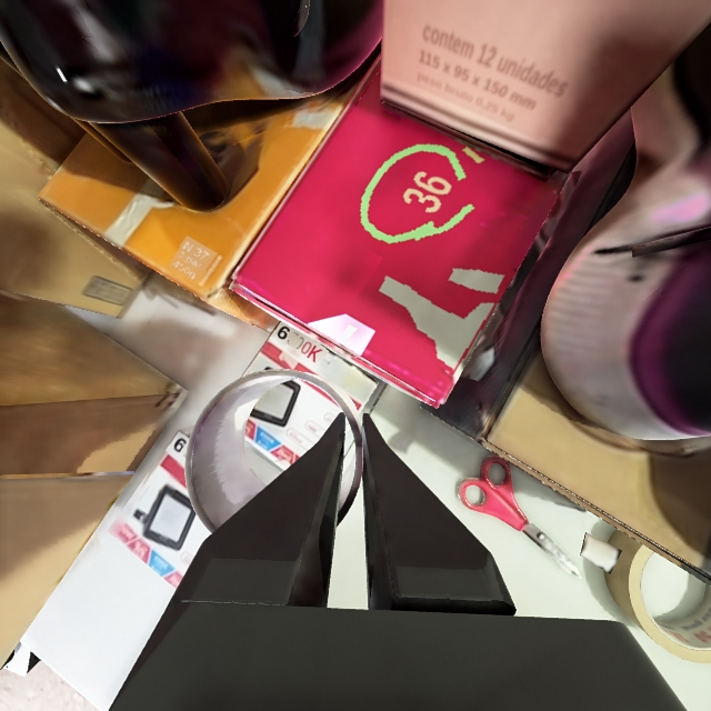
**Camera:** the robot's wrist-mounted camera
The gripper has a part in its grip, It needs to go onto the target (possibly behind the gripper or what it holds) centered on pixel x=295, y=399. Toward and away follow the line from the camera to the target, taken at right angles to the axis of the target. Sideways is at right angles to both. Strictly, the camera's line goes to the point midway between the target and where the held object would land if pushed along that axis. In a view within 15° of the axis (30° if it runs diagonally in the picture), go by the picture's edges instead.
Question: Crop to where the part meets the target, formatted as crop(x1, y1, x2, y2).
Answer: crop(150, 300, 500, 650)
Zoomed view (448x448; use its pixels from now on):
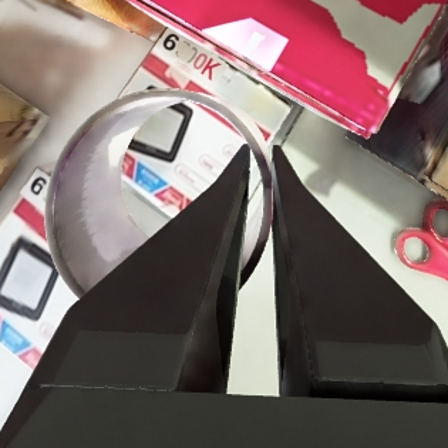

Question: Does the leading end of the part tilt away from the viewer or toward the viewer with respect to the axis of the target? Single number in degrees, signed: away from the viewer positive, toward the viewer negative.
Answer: 2

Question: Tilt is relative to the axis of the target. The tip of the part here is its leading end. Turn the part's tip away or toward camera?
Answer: toward

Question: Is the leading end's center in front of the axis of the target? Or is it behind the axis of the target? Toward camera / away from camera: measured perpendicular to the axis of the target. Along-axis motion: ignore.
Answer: In front

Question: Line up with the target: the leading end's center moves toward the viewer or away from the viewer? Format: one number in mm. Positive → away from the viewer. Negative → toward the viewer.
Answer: 7.8
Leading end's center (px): (193, 172)
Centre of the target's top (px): (185, 127)
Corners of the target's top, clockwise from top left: (167, 22), (294, 105), (205, 244), (78, 150)
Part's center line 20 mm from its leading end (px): (180, 183)
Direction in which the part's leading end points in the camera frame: [0.01, 0.14, 0.99]
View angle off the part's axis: 19 degrees

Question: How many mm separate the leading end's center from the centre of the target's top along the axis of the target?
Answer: Unclear from this far: probably 37 to 57 mm. A closer look would settle it.
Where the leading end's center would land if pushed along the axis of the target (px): (212, 155)
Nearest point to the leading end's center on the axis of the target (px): (158, 136)
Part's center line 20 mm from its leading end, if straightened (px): (179, 184)
